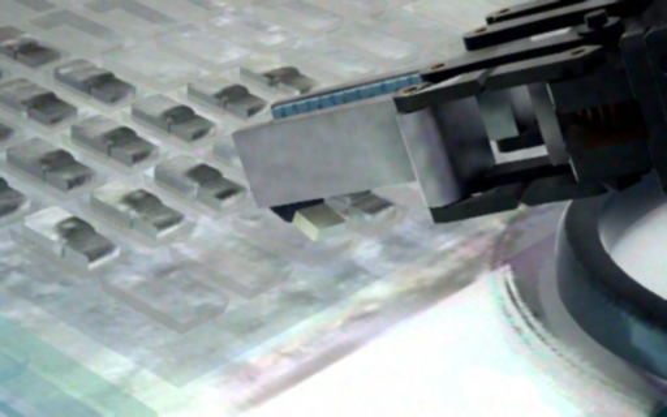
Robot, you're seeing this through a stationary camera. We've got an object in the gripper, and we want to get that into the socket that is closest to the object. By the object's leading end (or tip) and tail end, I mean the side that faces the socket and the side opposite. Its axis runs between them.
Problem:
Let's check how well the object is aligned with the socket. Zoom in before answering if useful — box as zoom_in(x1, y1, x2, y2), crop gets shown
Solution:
zoom_in(180, 120, 380, 320)
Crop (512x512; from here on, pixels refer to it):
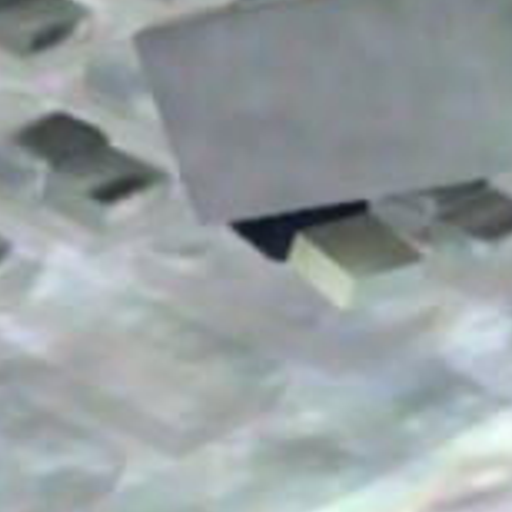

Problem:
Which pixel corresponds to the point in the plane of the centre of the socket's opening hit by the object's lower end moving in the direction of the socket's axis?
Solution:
(288, 301)

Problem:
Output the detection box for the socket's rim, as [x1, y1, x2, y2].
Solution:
[122, 192, 451, 350]

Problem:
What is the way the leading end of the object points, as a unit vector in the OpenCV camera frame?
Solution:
[-0.29, 0.81, 0.50]

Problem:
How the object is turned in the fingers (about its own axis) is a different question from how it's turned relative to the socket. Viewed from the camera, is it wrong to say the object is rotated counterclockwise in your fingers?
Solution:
Yes

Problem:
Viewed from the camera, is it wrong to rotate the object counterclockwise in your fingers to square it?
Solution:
No

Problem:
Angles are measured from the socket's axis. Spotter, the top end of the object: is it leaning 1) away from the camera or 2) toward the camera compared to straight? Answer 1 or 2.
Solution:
2

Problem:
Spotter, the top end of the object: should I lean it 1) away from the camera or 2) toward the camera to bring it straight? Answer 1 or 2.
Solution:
1

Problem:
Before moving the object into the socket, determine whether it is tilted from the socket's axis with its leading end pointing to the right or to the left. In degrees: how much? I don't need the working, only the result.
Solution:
left, 12.0°

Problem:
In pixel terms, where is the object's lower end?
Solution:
(294, 240)

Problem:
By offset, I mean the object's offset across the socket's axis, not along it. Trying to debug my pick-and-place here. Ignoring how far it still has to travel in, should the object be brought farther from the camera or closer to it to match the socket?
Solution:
Farther

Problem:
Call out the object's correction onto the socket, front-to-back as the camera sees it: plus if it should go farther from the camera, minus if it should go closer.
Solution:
+7.8 mm

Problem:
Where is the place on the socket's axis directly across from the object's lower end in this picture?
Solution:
(291, 208)

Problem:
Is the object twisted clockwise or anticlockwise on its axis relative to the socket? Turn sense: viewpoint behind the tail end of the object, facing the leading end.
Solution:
clockwise

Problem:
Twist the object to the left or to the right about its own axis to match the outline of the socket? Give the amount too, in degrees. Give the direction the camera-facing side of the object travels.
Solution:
right, 5.5°
